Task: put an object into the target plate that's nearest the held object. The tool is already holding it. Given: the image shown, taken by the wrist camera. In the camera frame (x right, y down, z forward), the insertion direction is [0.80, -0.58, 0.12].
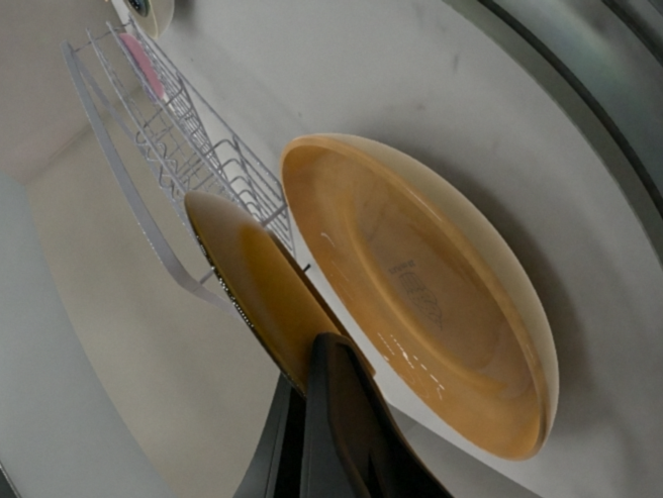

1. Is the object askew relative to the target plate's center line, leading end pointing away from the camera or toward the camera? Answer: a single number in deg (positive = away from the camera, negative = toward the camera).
-6.6
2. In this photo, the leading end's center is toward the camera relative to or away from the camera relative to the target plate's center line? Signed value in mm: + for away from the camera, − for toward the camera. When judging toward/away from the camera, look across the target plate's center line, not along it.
-15
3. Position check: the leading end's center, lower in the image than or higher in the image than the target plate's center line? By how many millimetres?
higher, 26 mm
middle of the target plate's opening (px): [390, 316]
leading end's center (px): [323, 300]
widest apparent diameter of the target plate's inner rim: 381 px
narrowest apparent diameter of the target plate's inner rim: 122 px
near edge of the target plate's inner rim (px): [481, 278]
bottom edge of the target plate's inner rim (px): [484, 449]
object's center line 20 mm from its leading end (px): [289, 325]
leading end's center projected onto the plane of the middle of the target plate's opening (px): [365, 270]
